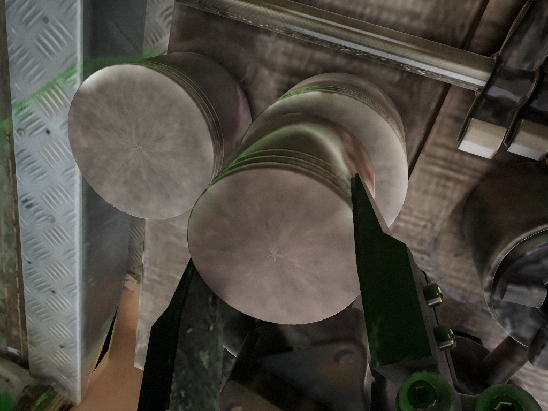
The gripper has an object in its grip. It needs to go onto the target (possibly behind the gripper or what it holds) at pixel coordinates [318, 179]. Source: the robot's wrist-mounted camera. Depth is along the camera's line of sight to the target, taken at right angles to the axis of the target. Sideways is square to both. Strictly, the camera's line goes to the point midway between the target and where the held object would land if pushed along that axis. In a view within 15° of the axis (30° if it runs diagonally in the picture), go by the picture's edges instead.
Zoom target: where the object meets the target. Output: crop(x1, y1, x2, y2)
crop(190, 10, 510, 330)
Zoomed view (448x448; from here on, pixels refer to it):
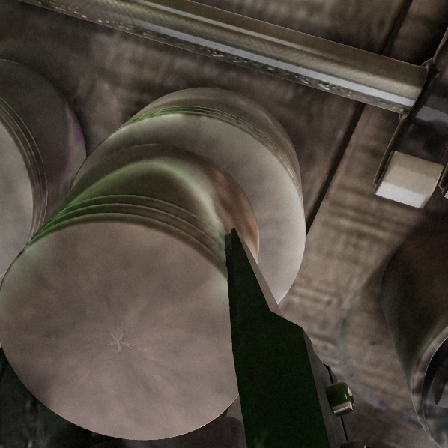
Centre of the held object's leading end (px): [158, 239]
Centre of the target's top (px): [179, 236]
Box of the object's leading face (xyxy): [64, 143, 258, 321]
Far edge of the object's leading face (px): [124, 312]
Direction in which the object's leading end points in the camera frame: [0.22, -0.47, 0.85]
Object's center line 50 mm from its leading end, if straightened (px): [116, 320]
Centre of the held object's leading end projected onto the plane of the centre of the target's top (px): [170, 216]

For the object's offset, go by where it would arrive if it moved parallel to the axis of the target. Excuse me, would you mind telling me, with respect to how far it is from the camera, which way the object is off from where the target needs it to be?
Too near the camera

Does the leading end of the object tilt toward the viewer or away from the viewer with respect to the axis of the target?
Toward

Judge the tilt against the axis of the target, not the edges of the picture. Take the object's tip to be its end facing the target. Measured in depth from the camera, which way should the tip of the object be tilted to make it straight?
Away from the camera
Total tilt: 5°
